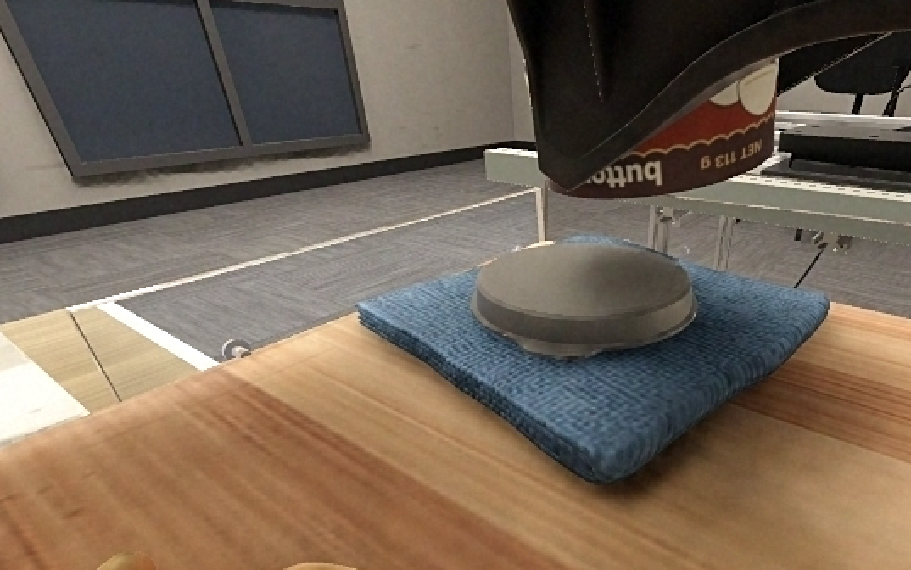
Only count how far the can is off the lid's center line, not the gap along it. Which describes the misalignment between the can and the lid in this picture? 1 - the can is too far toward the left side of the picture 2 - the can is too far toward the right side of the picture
2
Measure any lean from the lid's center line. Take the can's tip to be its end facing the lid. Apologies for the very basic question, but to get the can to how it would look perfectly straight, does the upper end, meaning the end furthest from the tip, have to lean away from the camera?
Yes
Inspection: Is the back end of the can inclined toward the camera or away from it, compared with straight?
The back end is inclined 6° toward the camera.
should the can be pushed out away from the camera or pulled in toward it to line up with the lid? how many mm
pulled in toward the camera, 19.6 mm
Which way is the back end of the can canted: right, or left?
It's canted left.
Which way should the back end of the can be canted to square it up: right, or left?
It should be canted right.
